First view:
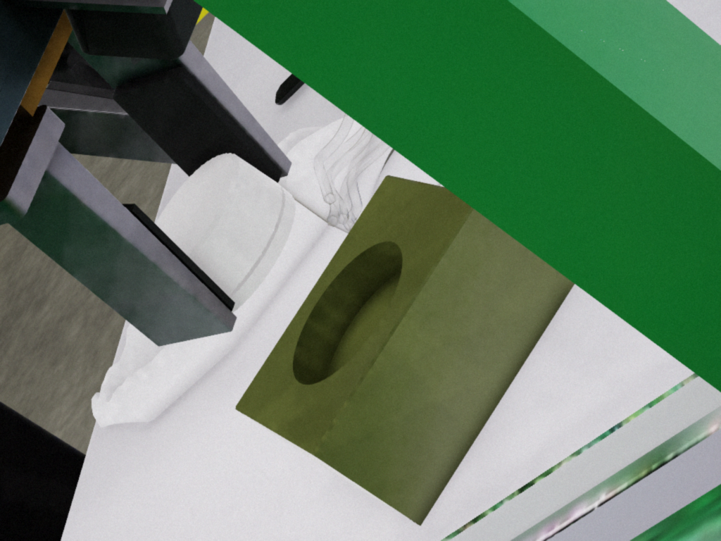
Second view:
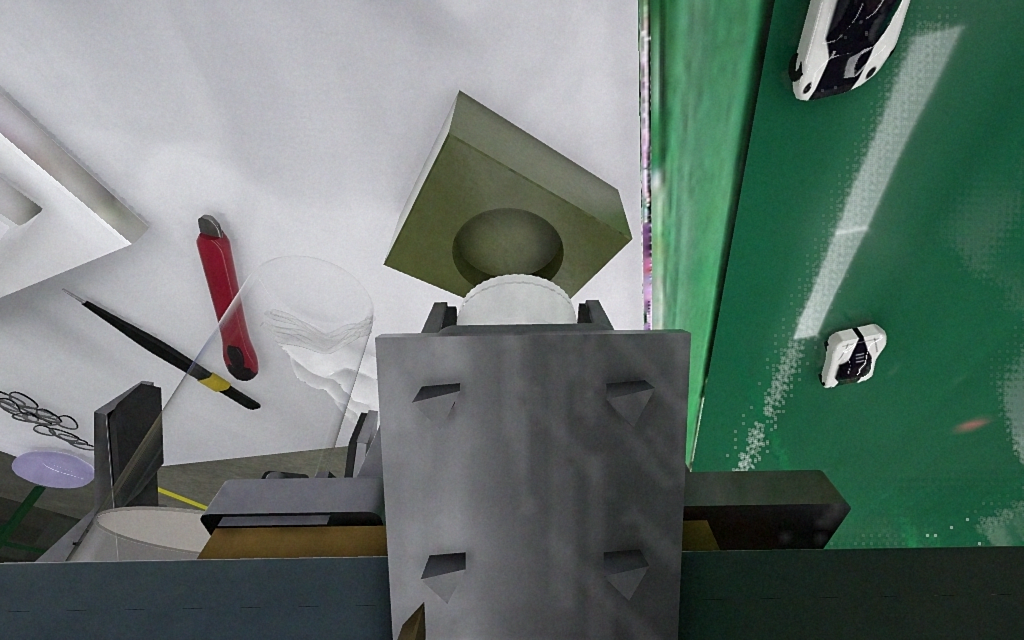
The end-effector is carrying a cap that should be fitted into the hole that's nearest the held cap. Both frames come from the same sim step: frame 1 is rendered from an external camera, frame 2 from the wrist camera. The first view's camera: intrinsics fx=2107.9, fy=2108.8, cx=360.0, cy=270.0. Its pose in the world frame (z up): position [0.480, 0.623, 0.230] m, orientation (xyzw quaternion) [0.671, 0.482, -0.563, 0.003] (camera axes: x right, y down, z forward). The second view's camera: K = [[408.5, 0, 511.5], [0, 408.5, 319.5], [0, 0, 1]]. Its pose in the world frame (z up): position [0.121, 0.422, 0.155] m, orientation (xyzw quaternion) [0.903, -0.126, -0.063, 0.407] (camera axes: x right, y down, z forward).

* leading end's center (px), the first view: [245, 257]
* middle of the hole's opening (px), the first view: [346, 312]
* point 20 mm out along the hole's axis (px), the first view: [285, 269]
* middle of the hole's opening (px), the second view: [507, 256]
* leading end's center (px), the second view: [516, 317]
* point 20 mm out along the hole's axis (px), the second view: [506, 293]
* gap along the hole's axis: 30.6 mm
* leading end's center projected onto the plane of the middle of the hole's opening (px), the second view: [516, 257]
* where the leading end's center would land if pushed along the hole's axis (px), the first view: [341, 324]
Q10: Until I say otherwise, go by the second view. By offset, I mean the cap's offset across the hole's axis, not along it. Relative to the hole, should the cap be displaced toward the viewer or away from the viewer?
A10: Toward the viewer
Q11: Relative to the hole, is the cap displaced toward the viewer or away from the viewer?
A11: Away from the viewer
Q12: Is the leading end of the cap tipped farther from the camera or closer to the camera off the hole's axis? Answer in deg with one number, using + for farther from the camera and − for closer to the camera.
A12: 1
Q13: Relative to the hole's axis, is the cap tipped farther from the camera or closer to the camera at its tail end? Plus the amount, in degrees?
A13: closer, 1°
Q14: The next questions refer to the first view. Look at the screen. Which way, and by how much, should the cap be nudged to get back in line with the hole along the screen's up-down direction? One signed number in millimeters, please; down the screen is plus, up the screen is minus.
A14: -3.2 mm
